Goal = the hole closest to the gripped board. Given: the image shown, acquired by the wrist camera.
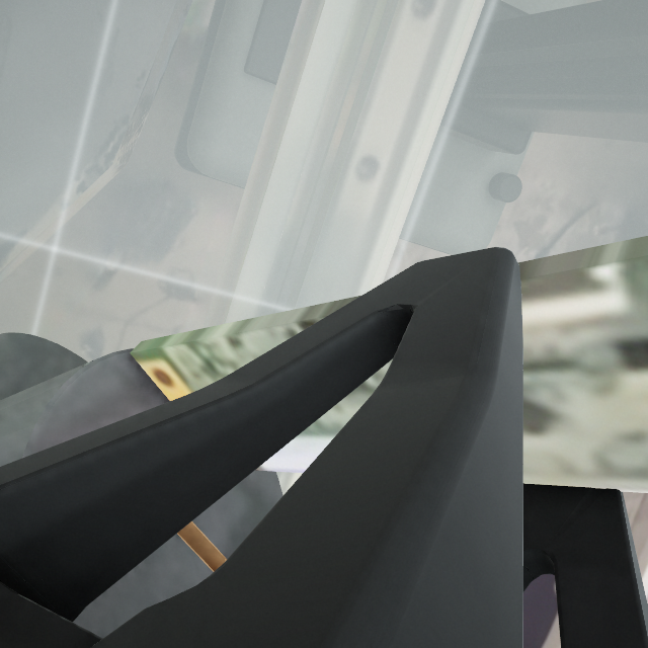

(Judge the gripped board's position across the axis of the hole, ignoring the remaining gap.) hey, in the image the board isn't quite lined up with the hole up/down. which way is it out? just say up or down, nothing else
up
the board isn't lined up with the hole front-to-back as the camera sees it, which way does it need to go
forward, toward the camera
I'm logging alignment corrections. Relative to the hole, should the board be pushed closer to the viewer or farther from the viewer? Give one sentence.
It should be pushed closer to the viewer.
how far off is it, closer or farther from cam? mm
farther, 7.0 mm
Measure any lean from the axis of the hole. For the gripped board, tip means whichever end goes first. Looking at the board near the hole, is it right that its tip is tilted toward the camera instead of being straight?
No
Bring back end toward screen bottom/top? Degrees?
Toward screen top, 11°
